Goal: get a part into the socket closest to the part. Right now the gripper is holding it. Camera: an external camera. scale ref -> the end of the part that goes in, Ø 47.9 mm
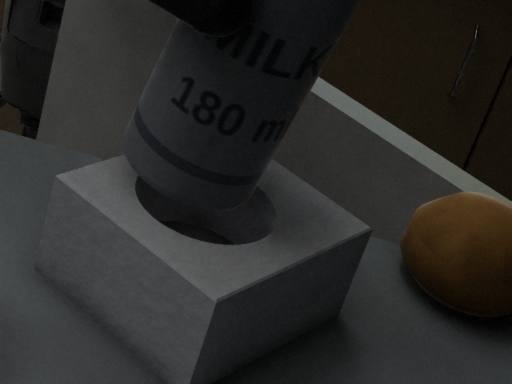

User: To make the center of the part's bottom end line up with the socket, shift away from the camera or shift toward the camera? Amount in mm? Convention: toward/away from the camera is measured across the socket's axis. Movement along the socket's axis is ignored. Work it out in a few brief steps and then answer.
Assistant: Leading end at [187, 166], socket at [206, 200]
Gap along the axis ≈ 4.4 mm
Pushed straight in, it lands at [183, 176]
Its miss has a component of 16.3 px away from the camera
Scale that way ≈ 1.53 px/mm
Offset = 16.3 / 1.53 = 10.7 mm
So: toward, 10.7 mm

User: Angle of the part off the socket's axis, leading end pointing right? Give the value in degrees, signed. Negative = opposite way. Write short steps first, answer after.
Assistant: Leading end at [187, 166]
50 mm back along its center line: [249, 45]
If it were straight, that would be at [225, 35]
The difference has a component of 25.6 px right
At about 3.16 px/mm, that's 25.6 / 3.16 = 8.1 mm
Its top leans asin(8.1 / 50) = 9° that way, so its leading end points left
So: -9

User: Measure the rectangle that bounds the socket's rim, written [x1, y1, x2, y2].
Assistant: [135, 160, 276, 244]

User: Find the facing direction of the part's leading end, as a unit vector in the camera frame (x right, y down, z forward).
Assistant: [-0.42, 0.75, 0.51]

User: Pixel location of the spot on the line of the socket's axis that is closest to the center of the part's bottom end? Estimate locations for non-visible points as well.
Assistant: [210, 189]

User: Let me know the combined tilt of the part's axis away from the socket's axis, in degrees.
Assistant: 9°
